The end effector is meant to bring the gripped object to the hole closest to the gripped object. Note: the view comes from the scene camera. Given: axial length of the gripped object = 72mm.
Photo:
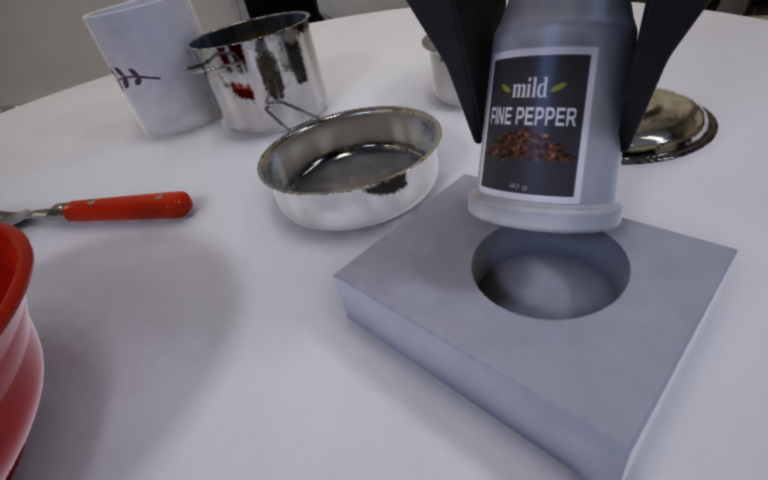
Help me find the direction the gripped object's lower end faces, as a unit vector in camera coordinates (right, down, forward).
[-0.03, 0.96, 0.28]

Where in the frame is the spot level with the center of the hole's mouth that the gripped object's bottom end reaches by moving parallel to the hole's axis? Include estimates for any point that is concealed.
(539, 245)

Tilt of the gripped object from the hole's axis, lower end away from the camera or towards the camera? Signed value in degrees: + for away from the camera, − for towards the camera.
-24

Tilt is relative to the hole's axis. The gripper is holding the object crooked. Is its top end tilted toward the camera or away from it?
away

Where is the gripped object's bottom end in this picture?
(540, 215)

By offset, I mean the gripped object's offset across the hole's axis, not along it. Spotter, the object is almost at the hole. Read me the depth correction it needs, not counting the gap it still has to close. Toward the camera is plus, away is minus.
+8 mm

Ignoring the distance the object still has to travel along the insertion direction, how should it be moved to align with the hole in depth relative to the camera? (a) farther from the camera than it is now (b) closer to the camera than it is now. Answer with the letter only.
b

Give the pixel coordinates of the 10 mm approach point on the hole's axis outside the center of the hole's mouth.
(548, 237)

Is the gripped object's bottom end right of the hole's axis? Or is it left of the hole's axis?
Left

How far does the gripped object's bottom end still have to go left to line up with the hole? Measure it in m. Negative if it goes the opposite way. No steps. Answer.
-0.003
